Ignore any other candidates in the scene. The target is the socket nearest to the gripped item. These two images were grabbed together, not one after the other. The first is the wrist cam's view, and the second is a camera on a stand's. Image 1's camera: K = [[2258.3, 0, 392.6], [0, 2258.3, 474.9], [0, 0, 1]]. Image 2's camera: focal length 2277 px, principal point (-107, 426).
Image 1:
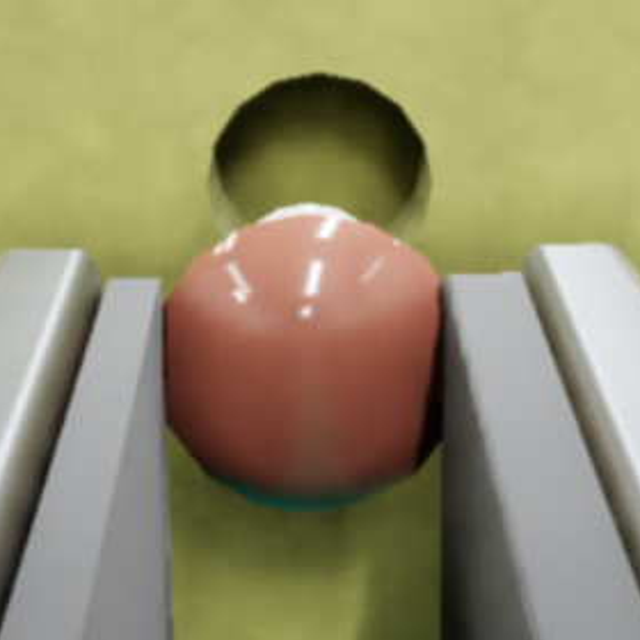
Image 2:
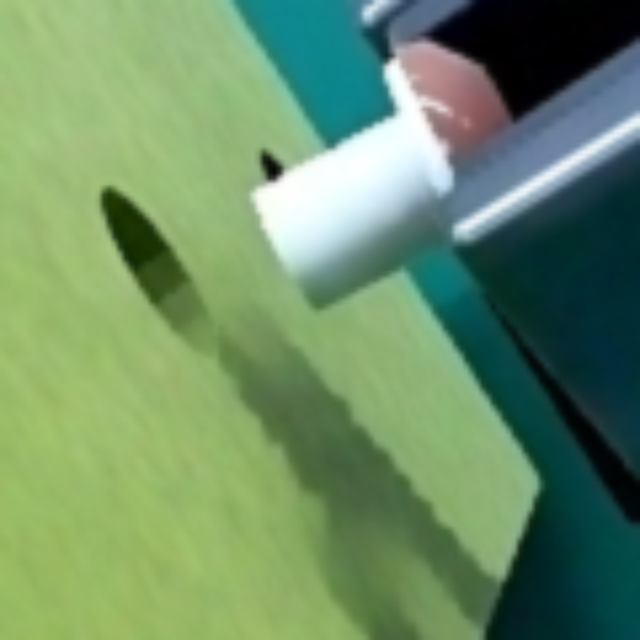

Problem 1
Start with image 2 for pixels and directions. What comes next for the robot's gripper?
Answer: Tilt the gripped item's tail end 5 degrees toward the top of the picture and 3 degrees toward the viewer, pivoting on its leading end. Shift the gripped item 2.6 mm toward the top of the picture. Then guide it straight in.
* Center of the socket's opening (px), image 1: (319, 185)
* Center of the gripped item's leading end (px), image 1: (309, 278)
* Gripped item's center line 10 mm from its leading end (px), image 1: (310, 373)
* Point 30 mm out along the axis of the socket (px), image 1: (323, 403)
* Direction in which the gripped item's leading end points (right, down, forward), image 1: [-0.04, -0.45, 0.89]
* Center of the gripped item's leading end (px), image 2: (287, 251)
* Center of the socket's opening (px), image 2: (160, 272)
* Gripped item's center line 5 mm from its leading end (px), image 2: (379, 202)
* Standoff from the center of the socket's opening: 5.7 mm
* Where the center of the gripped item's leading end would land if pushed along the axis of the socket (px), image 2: (192, 312)
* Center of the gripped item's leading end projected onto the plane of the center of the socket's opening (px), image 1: (309, 243)
